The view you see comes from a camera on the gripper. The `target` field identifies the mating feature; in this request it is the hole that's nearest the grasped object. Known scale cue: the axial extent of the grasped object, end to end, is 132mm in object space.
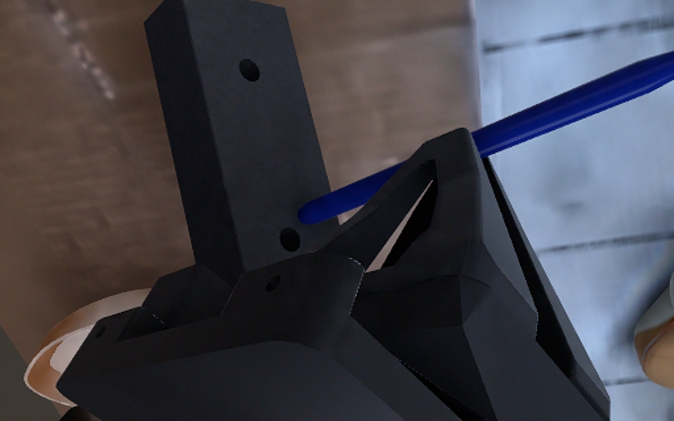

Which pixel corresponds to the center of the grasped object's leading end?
(303, 216)
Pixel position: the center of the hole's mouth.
(290, 239)
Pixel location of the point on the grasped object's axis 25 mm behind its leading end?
(358, 193)
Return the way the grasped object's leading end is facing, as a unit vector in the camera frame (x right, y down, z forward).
[-0.74, 0.30, 0.60]
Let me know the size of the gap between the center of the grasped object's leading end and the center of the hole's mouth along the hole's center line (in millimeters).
0.8
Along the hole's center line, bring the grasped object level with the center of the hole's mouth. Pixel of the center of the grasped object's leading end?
(302, 217)
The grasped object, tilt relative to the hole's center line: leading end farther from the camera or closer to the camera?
closer
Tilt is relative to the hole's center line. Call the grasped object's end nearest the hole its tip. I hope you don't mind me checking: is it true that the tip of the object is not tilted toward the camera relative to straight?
No
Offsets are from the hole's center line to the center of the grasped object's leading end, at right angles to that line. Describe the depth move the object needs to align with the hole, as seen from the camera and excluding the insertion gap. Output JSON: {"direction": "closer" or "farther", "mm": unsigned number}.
{"direction": "closer", "mm": 8.8}
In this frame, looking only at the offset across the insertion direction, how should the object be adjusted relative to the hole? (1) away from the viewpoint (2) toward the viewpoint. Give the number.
2
